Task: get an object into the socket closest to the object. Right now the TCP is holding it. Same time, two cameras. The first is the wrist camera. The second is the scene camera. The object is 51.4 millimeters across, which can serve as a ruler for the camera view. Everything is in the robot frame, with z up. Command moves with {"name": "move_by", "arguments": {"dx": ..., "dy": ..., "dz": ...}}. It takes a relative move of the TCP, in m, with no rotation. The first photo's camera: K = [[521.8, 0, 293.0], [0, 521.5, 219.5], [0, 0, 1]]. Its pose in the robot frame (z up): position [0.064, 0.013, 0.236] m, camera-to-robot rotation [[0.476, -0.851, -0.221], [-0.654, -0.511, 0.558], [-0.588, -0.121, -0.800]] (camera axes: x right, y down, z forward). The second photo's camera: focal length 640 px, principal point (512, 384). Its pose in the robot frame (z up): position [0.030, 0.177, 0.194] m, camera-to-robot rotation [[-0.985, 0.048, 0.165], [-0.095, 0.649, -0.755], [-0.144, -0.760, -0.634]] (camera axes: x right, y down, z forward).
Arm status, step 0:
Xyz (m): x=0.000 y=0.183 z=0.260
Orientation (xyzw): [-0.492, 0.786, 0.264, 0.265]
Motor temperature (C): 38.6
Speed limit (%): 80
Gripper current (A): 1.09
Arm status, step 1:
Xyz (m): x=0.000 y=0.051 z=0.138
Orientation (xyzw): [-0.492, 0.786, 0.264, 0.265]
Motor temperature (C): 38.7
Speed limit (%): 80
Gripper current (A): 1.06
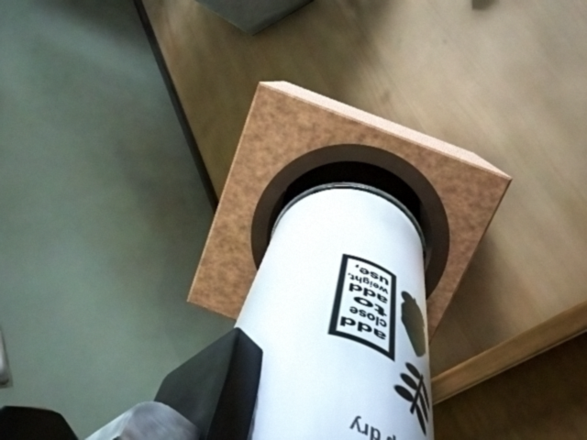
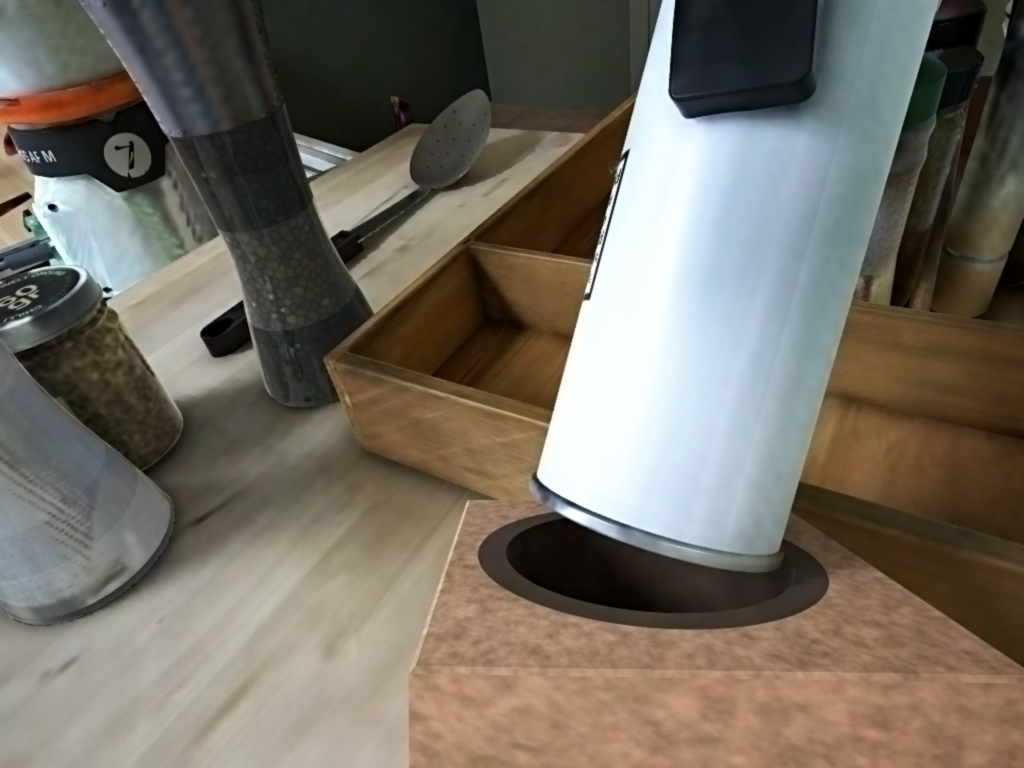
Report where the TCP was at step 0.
x=0.000 y=0.183 z=0.260
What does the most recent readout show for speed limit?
80%
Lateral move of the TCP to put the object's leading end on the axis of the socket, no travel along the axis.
{"name": "move_by", "arguments": {"dx": 0.001, "dy": 0.000, "dz": 0.000}}
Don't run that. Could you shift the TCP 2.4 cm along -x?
{"name": "move_by", "arguments": {"dx": -0.024, "dy": 0.000, "dz": 0.000}}
